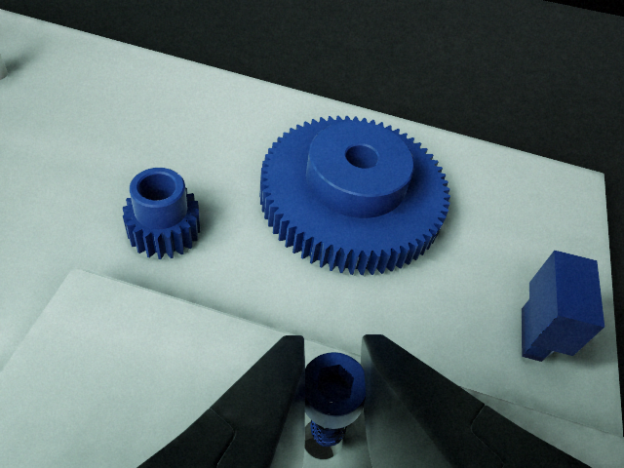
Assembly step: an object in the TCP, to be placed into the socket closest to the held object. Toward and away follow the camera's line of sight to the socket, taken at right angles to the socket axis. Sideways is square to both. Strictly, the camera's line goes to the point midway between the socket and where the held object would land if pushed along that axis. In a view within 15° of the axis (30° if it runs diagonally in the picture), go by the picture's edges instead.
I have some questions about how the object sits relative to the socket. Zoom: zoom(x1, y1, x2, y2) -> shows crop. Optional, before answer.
zoom(260, 328, 400, 468)
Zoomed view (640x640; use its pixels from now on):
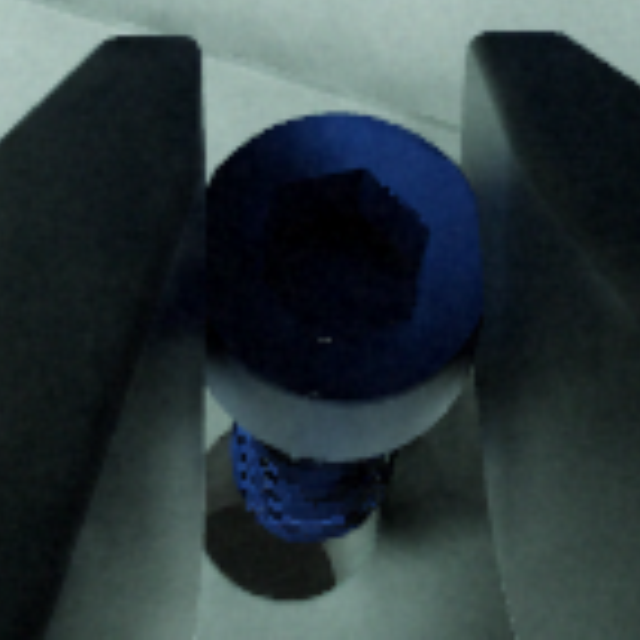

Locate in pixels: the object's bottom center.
(310, 459)

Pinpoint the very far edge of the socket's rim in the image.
(318, 421)

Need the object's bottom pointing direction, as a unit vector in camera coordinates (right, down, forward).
[-0.02, 0.59, 0.81]

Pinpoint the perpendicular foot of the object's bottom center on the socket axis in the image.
(292, 488)

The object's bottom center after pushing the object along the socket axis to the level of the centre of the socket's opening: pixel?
(304, 475)

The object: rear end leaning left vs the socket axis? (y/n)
yes

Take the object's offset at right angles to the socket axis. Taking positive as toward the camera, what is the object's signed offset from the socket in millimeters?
-1.7 mm

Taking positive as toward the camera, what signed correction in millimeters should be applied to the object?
+1.7 mm

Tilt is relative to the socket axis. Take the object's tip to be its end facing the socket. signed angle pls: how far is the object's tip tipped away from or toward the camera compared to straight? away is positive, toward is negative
+4°
